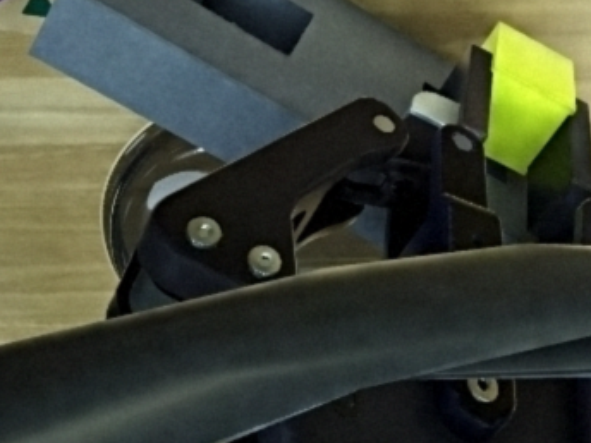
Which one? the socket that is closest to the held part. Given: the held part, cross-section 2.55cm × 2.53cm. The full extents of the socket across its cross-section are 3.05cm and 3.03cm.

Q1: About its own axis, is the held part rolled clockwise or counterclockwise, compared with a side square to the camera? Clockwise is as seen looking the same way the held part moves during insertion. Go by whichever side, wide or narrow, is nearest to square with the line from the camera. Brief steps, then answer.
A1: Across its leading end, its midline runs from (450,109) to (525,148)
Square to the camera, that would run from (453,102) to (523,155)
So it's rolled about 17° counterclockwise
So: Counterclockwise

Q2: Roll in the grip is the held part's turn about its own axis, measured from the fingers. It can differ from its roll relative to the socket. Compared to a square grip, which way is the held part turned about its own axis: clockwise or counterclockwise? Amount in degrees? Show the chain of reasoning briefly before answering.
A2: Across its leading end, its midline runs from (450,109) to (525,148)
Square in the fingers, that would run from (450,110) to (525,147)
So it's rolled about 2° clockwise
So: 2° clockwise

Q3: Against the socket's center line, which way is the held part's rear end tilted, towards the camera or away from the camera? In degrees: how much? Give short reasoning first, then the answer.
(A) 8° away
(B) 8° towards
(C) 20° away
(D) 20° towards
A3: If it were straight, the held part would be seen about 66° from end-on
It's seen about 58° from end-on
Its rear end leans 66 - 58 = 8° towards the camera, so its leading end points away from the camera
So: B

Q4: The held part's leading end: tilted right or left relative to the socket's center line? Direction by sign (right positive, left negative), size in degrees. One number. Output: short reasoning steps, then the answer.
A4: Leading end at (488,129)
20 mm back along its center line: (524,80)
If it were straight, that would be at (527,78)
The difference has a component of 1.9 px left
At about 3.58 px/mm, that's 1.9 / 3.58 = 0.5 mm
Its rear end leans asin(0.5 / 20) = 1° that way, so its leading end points right
So: 1

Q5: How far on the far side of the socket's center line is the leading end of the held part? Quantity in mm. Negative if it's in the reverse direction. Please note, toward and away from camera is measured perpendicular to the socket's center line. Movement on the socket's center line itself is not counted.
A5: 0.0

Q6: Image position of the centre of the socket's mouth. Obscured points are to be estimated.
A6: (463,130)

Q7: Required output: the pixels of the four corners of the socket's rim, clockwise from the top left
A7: (424,81), (504,129), (507,184), (415,131)

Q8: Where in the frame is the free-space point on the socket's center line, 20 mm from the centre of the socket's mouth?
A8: (502,79)

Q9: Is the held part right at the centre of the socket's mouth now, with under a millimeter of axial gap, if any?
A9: No

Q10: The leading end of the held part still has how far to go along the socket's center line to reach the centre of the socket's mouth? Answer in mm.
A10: 5.3 mm

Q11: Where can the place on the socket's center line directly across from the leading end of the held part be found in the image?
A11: (473,117)

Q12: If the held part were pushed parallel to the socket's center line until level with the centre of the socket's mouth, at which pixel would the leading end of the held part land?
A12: (478,142)
